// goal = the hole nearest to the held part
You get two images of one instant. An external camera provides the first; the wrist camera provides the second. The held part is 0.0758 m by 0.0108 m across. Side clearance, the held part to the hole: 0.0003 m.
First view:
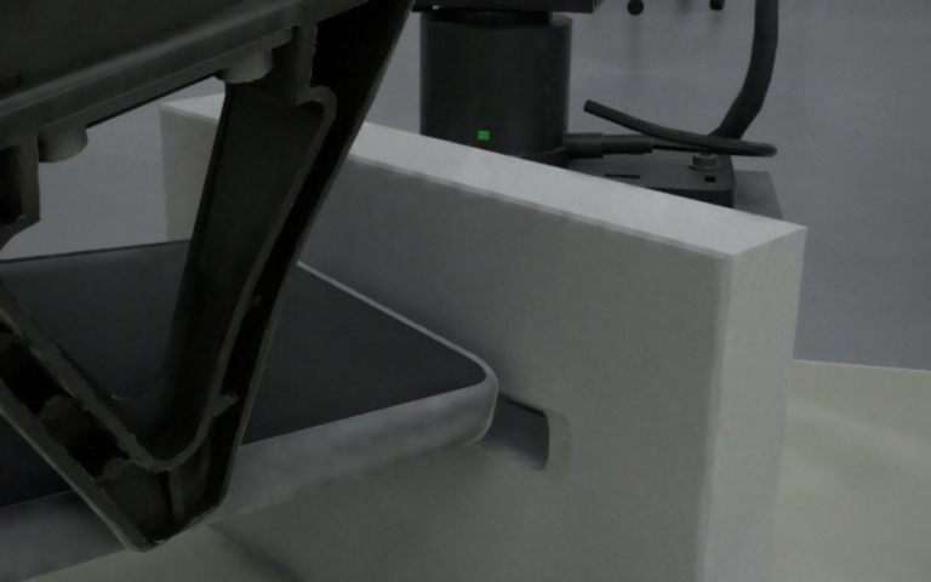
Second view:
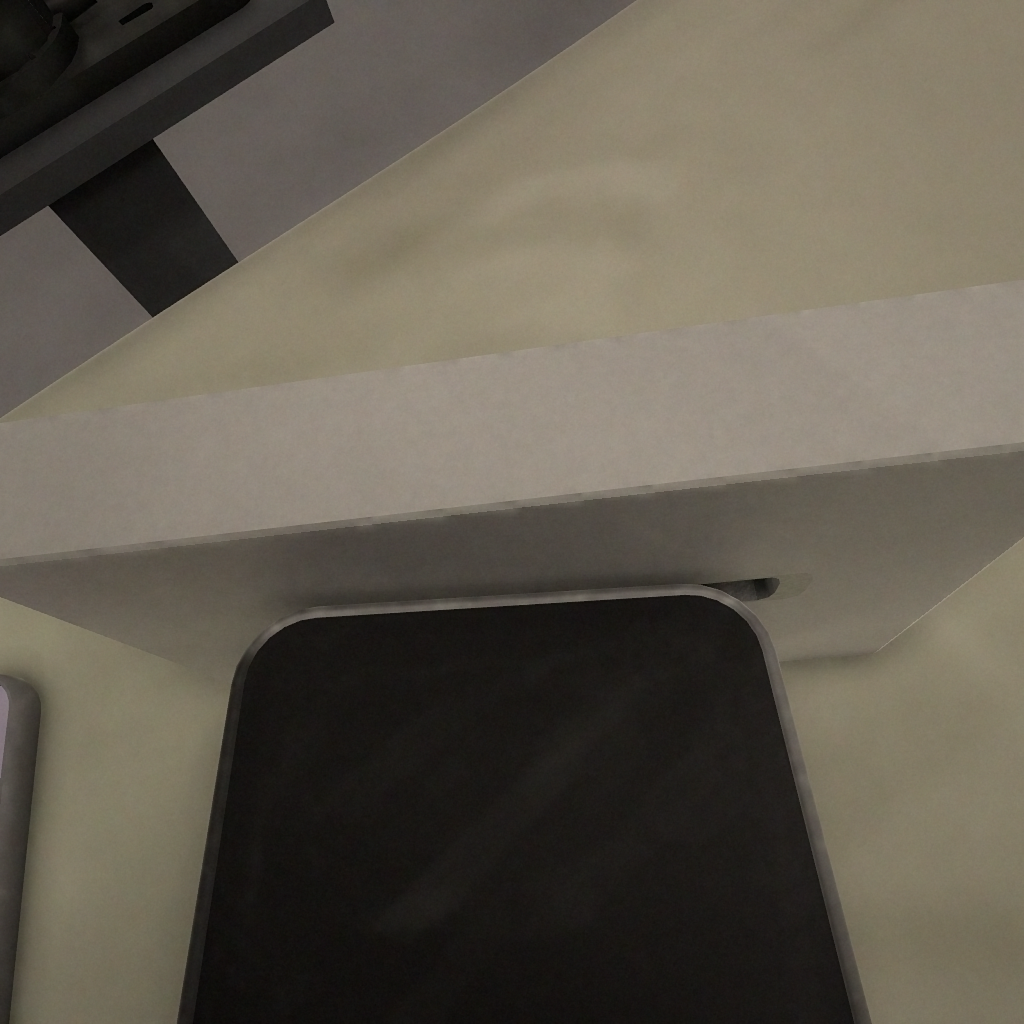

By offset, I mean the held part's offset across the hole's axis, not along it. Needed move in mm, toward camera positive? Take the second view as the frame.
-9.9 mm
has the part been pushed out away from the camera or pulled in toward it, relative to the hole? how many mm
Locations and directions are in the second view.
pulled in toward the camera, 9.9 mm
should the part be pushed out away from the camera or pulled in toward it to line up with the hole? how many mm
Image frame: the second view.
pushed out away from the camera, 9.9 mm
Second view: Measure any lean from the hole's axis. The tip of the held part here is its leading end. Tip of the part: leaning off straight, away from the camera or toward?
Away
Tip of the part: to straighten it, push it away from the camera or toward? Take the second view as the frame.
Toward
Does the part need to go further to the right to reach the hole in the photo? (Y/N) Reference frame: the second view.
Y
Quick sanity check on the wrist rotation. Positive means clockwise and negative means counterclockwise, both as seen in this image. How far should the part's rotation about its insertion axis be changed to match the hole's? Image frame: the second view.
-7°
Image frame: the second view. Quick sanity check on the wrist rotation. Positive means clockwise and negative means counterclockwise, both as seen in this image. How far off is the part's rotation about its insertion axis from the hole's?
7°
